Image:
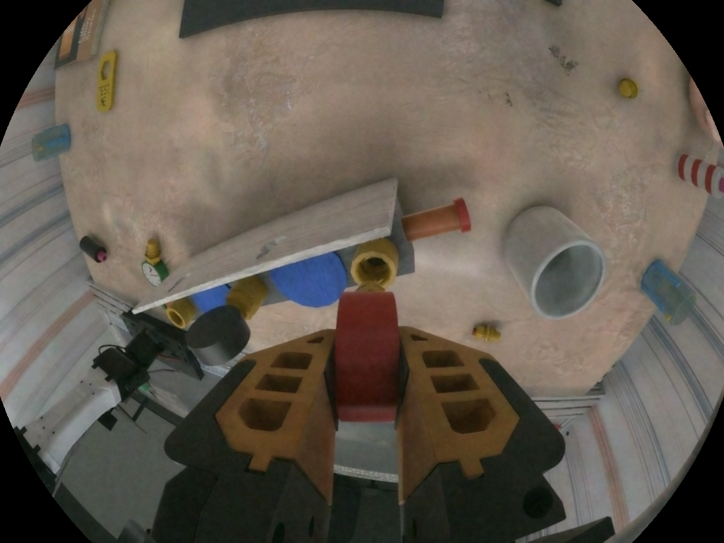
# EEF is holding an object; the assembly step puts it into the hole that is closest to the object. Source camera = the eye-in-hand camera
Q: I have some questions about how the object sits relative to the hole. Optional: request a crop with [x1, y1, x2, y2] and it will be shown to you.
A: [310, 230, 450, 370]
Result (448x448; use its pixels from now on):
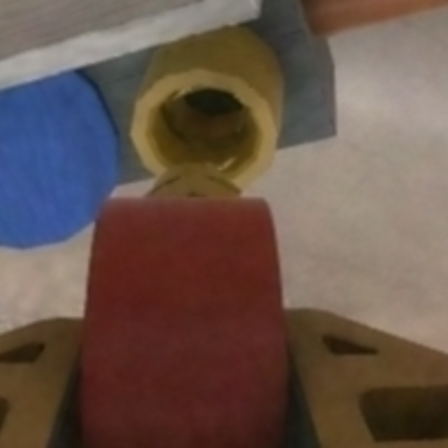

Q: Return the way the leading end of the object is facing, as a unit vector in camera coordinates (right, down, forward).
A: [0.02, -0.33, 0.94]

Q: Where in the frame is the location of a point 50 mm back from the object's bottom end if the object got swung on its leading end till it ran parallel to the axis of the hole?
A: (142, 418)

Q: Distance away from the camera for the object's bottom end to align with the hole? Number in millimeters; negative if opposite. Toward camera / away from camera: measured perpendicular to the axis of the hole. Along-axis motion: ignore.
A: 0.0

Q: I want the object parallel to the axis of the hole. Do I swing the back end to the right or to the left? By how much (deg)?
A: left, 5°

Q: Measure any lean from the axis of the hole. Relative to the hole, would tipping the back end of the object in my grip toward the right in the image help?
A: No

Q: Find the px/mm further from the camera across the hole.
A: 4.3

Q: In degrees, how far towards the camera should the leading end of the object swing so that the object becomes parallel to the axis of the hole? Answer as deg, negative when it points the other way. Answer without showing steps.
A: 14

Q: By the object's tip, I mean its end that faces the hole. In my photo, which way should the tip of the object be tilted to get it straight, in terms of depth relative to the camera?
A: Toward the camera

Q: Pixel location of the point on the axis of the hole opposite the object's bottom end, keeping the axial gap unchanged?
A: (189, 197)

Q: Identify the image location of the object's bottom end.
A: (192, 198)

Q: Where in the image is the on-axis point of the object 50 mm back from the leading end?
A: (193, 358)

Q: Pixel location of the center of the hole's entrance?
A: (203, 135)

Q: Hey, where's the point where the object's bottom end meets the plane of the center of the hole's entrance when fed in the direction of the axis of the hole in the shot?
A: (206, 135)
